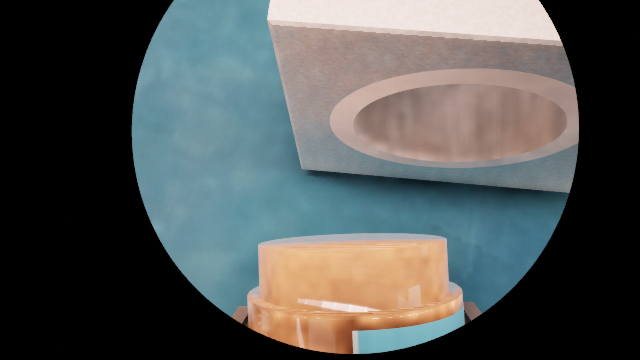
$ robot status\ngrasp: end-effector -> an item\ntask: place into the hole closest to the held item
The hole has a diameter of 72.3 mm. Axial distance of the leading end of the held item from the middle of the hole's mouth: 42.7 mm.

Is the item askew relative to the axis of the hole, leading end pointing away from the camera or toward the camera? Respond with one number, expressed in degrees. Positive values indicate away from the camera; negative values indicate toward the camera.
-13
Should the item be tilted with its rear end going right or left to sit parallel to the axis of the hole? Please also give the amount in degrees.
left, 6°
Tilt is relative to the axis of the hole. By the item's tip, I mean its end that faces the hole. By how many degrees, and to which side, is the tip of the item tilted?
6° to the left
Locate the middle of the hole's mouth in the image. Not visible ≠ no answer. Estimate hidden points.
(453,131)
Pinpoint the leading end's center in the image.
(351,240)
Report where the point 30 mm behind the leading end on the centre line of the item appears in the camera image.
(354,329)
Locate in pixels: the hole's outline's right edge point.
(561,134)
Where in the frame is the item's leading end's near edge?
(340,251)
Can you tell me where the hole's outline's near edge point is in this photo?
(468,83)
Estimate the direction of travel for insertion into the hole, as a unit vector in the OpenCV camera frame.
[0.10, -0.96, 0.25]
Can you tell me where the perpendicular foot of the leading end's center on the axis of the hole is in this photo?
(450,249)
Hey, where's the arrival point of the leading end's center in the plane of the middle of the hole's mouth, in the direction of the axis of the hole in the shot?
(360,124)
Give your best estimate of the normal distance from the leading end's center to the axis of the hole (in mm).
33.5 mm
